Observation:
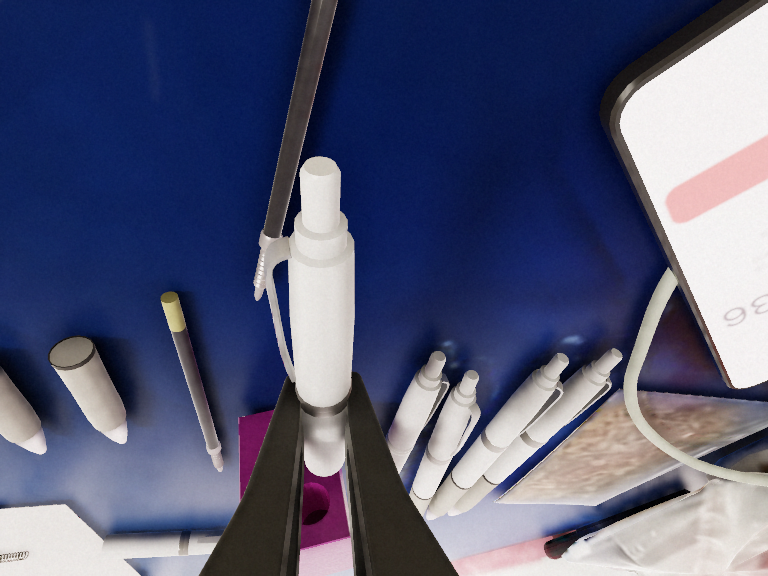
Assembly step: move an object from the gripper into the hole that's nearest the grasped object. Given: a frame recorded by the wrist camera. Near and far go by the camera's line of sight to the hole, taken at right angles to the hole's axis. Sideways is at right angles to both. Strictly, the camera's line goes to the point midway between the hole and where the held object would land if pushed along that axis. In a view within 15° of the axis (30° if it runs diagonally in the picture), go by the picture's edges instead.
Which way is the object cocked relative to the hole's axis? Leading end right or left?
left
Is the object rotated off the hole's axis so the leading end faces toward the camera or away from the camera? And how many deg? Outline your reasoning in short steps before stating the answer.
Leading end at x=324, y=456
50 mm back along its center line: x=321, y=361
If it were straight, that would be at x=294, y=347
The difference has a component of 21.8 px toward the camera
At about 3.92 px/mm, that's 21.8 / 3.92 = 5.6 mm
Its back end leans asin(5.6 / 50) = 6° that way, so its leading end points away from the camera
Answer: away, 6 deg
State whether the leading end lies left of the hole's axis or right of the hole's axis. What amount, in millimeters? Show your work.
Leading end at x=324, y=456, hole at x=309, y=503
Gap along the axis ≈ 26.9 mm
Pushed straight in, it lands at x=335, y=493
Its miss has a component of 27.9 px right
Scale that way ≈ 3.25 px/mm
Offset = 27.9 / 3.25 = 8.6 mm
Answer: right, 8.6 mm
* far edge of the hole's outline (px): x=303, y=484
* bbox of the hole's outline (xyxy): [288, 482, 330, 525]
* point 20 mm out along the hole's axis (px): x=299, y=477
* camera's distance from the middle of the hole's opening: 16.5 cm
